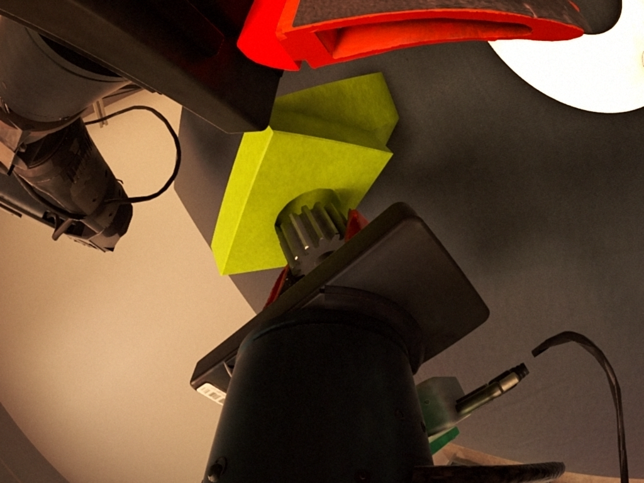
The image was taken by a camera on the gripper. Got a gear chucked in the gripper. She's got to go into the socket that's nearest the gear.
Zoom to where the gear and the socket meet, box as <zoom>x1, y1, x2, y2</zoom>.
<zoom>220, 150, 360, 290</zoom>
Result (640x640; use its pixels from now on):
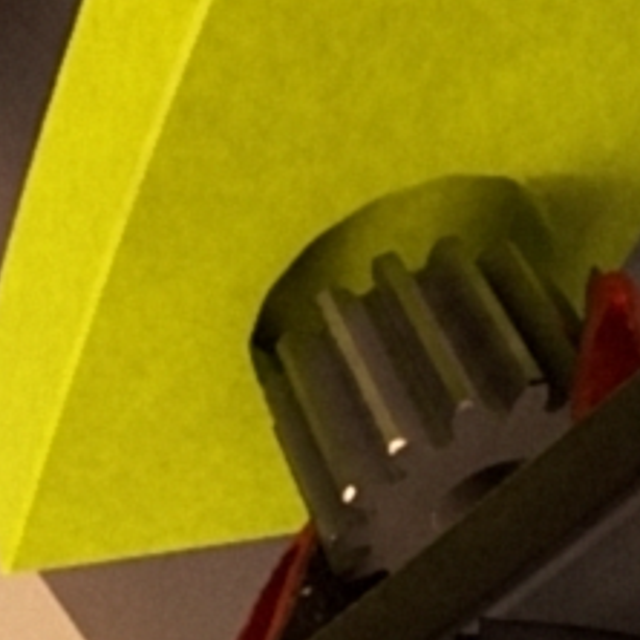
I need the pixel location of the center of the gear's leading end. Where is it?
(414, 355)
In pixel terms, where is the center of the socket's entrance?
(407, 301)
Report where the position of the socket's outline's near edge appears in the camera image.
(353, 210)
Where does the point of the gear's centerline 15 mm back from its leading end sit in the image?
(457, 437)
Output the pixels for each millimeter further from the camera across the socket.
4.1
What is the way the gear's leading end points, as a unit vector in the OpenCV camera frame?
[-0.39, -0.73, 0.56]
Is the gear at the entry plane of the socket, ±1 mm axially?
no
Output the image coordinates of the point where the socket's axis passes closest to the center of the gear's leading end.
(434, 346)
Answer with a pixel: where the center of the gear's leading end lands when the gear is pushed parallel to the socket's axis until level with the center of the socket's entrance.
(387, 310)
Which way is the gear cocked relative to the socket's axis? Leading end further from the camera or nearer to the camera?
further
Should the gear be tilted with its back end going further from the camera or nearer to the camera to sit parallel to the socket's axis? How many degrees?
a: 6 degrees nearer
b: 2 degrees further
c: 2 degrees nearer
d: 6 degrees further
d
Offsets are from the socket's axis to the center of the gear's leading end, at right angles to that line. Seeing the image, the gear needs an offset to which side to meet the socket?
The right
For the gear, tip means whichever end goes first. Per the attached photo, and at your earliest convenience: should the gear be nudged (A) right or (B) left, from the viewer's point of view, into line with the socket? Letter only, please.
A
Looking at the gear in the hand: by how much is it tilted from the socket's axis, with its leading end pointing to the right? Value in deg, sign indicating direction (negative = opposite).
2
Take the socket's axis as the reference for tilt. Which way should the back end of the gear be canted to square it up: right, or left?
It should be canted right.
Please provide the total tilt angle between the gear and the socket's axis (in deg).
6
